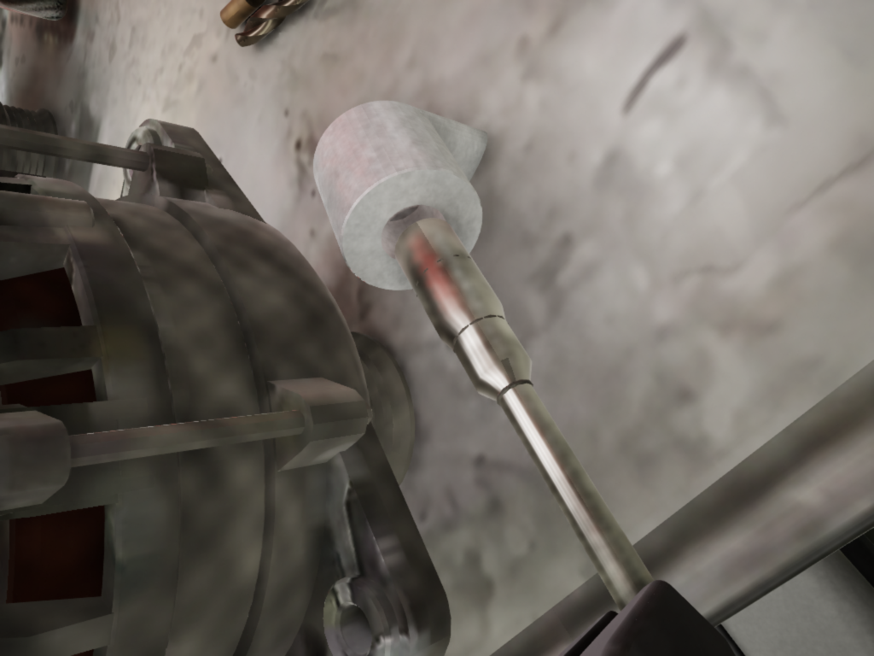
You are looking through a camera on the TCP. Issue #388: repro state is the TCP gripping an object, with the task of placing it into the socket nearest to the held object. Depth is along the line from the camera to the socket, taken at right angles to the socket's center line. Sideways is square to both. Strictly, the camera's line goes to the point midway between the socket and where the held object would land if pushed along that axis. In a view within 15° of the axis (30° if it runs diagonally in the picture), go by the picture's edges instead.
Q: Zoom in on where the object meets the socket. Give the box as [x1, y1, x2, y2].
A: [260, 110, 540, 390]
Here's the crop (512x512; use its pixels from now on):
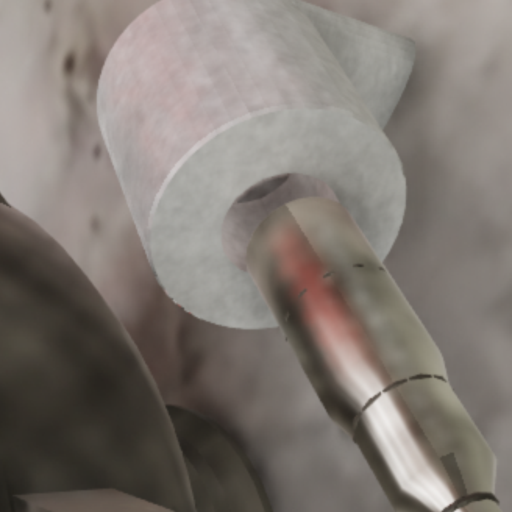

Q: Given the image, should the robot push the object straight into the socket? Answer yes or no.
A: No. Tilt the object's back end 3° left and 8° to the near side, pivoting on its leading end. Move the object 1.0 mm left and 1.7 mm to the near side. Then push it straight in.

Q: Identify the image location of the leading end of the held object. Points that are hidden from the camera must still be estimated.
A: (296, 239)

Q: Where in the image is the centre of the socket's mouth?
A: (281, 226)

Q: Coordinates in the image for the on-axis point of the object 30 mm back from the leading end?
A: (401, 411)

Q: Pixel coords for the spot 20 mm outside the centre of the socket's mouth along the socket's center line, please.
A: (332, 326)

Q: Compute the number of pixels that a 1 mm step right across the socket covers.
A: 7.9

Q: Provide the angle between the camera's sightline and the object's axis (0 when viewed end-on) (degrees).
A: 49°

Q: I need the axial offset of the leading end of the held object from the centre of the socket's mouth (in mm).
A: 1.6 mm

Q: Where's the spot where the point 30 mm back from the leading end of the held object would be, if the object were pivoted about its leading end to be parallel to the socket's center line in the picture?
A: (378, 399)

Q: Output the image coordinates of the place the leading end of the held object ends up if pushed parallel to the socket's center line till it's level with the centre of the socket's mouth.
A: (293, 232)

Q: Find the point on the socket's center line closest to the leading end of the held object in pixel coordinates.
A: (285, 233)
